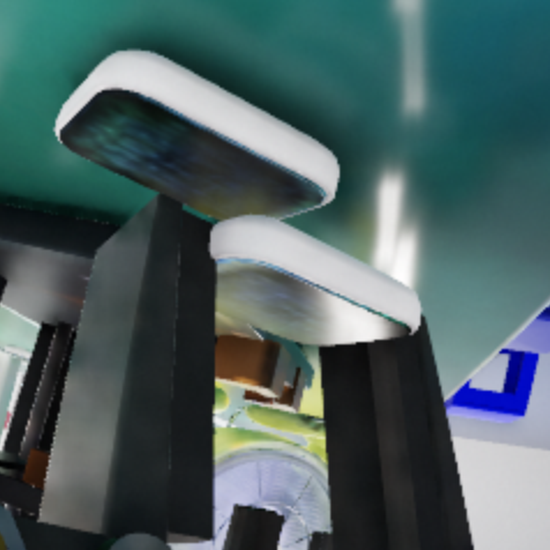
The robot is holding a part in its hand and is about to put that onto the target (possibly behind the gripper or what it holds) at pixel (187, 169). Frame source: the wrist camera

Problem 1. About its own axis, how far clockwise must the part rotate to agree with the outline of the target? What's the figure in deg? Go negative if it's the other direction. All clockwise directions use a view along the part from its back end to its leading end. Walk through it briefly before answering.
Across its leading end, its midline runs from (209, 220) to (363, 292)
Matched to the target, that would run from (204, 222) to (368, 291)
So it's rolled about 5° clockwise
So: -5
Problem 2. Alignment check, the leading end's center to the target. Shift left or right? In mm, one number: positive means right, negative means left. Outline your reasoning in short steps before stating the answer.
Leading end at (292, 260), target at (187, 169)
Gap along the axis ≈ 6.2 mm
Pushed straight on, it lands at (299, 231)
Its miss has a component of 124.5 px right
Scale that way ≈ 5.23 px/mm
Offset = 124.5 / 5.23 = 23.8 mm
So: -23.8
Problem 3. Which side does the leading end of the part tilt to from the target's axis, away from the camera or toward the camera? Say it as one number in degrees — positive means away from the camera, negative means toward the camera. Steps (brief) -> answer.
If it were straight, the part would be seen about 73° from end-on
It's seen about 70° from end-on
Its back end leans 73 - 70 = 3° toward the camera, so its leading end points away from the camera
So: +3
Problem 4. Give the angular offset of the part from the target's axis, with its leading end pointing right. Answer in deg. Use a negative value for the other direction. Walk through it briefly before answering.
Leading end at (292, 260)
10 mm back along its center line: (284, 307)
If it were straight, that would be at (281, 307)
The difference has a component of 2.2 px right
At about 5.12 px/mm, that's 2.2 / 5.12 = 0.4 mm
Its back end leans asin(0.4 / 10) = 2° that way, so its leading end points left
So: -2
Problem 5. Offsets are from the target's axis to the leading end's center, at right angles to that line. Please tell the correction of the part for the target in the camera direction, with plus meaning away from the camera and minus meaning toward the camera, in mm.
-15.8 mm
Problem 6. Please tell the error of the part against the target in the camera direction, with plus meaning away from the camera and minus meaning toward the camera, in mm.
+15.8 mm
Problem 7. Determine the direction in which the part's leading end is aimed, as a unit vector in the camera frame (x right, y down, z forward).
[0.17, -0.88, 0.45]
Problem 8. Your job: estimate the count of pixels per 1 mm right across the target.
5.5
